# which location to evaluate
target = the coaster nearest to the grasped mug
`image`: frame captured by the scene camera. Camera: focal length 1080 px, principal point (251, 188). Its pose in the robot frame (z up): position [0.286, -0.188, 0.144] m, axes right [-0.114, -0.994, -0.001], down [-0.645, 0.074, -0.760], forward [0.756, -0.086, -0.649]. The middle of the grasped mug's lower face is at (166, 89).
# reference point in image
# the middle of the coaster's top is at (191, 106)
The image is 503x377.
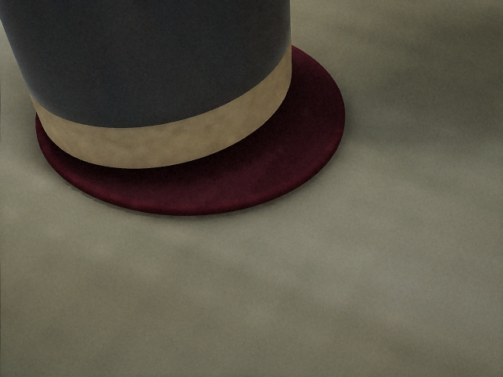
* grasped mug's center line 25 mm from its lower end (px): (149, 16)
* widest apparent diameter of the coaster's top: 310 px
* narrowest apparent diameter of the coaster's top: 185 px
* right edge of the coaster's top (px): (346, 98)
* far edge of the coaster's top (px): (186, 23)
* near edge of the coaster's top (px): (199, 209)
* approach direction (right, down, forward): [0.00, 0.76, 0.65]
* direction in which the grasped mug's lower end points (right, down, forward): [0.13, 0.75, 0.64]
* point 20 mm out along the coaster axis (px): (189, 49)
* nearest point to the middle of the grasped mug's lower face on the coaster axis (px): (191, 91)
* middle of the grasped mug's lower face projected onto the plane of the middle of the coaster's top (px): (167, 104)
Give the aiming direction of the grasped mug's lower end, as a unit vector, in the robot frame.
[-0.02, -0.13, -0.99]
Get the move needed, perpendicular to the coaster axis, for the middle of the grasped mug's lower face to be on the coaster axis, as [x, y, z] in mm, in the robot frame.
[-1.8, -7.2, 0.0]
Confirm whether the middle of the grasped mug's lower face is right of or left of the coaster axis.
left
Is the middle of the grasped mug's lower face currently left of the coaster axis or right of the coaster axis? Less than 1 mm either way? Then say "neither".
left
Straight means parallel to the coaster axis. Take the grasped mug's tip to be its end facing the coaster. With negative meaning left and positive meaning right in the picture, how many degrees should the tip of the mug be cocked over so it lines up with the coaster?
-7°
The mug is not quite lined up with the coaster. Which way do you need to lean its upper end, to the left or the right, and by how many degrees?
To the right, 7°
